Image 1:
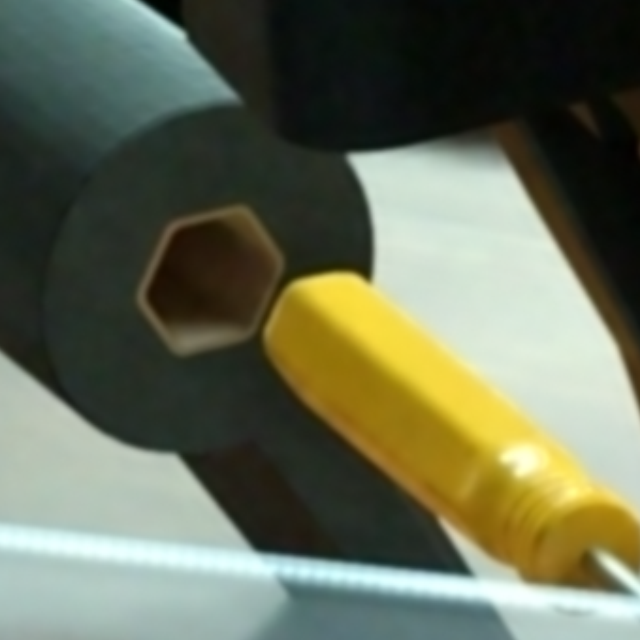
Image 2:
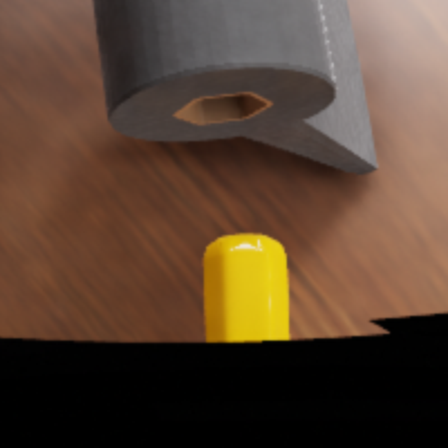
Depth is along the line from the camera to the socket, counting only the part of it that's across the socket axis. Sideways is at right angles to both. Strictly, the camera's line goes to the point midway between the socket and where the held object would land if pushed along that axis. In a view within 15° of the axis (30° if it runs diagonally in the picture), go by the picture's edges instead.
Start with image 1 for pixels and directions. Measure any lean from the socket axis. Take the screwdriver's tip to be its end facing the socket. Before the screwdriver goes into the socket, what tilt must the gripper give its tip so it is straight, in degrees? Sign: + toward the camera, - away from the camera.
+6°
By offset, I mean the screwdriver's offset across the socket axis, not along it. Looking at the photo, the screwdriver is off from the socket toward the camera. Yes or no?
Yes
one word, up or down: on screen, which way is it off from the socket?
up
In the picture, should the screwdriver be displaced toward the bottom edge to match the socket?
Yes
